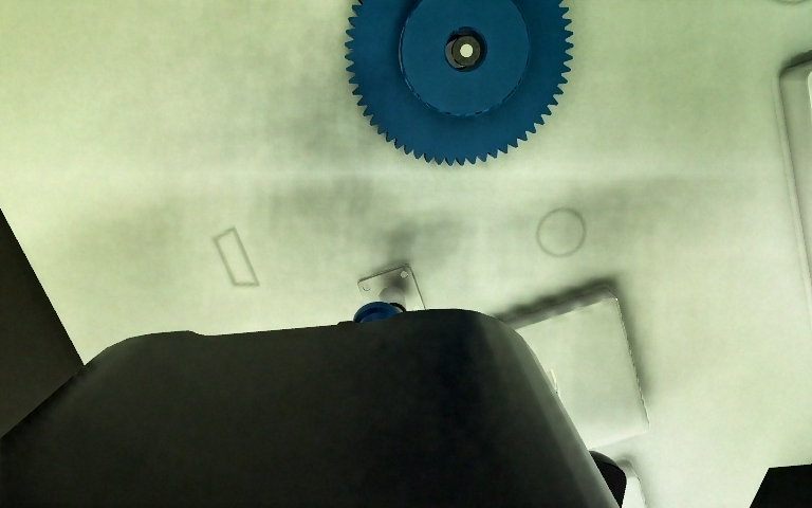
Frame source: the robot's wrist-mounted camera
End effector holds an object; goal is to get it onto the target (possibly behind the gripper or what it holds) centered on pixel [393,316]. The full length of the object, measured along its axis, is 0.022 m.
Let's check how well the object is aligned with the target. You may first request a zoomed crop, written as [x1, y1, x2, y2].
[310, 280, 420, 390]
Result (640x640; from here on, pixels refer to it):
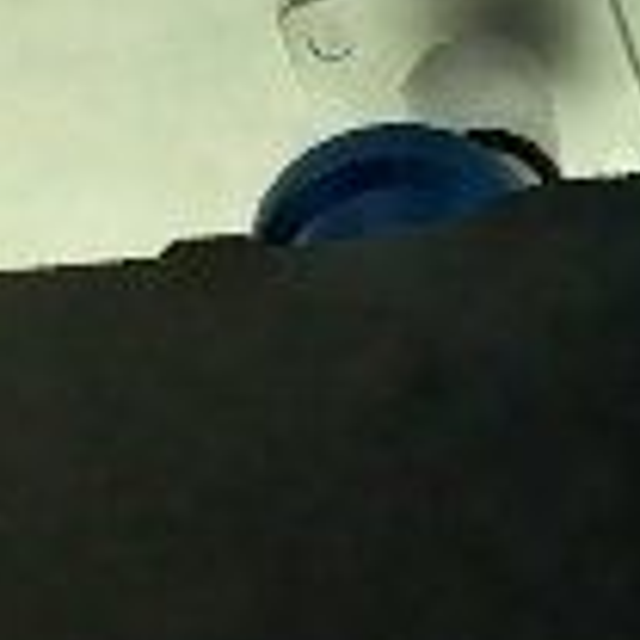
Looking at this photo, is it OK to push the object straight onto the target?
No. Swing the object's tail end 7° to the near side, pivoting on its leading end. Shift the object 4.4 mm right. Then guide it straight on.
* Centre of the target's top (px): (485, 210)
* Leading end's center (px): (398, 251)
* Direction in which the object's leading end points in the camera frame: [-0.03, -0.38, 0.92]
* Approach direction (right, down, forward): [-0.05, -0.27, 0.96]
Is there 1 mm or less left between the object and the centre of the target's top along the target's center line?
No
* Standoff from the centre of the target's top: 4.9 mm
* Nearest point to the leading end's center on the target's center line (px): (488, 247)
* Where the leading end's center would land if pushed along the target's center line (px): (398, 215)
